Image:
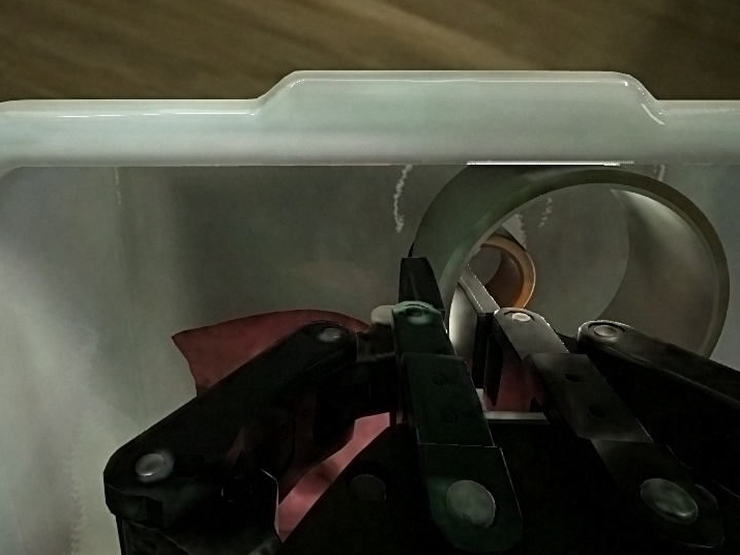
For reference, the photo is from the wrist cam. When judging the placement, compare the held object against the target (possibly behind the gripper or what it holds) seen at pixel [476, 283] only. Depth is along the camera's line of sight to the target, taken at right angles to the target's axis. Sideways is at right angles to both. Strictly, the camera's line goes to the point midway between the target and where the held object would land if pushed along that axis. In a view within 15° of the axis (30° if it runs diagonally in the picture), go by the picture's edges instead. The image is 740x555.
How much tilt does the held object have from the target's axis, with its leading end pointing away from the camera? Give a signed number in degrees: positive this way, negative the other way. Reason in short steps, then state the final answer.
If it were straight, the held object would be seen about 32° from end-on
It's seen about 29° from end-on
Its rear end leans 32 - 29 = 3° nearer to the camera, so its leading end points further from the camera
Final answer: 3
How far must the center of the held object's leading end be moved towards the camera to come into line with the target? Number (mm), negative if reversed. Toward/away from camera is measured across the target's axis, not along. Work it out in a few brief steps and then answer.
Leading end at (525, 261), target at (476, 283)
Gap along the axis ≈ 10.2 mm
Pushed straight on, it lands at (515, 250)
Its miss has a component of 5.6 px nearer to the camera
Scale that way ≈ 2.26 px/mm
Offset = 5.6 / 2.26 = 2.5 mm
Final answer: -2.5
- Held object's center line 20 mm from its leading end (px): (546, 283)
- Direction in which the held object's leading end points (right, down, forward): [0.01, -0.30, 0.95]
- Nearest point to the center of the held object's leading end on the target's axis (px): (483, 296)
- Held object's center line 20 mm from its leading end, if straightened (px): (547, 285)
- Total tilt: 3°
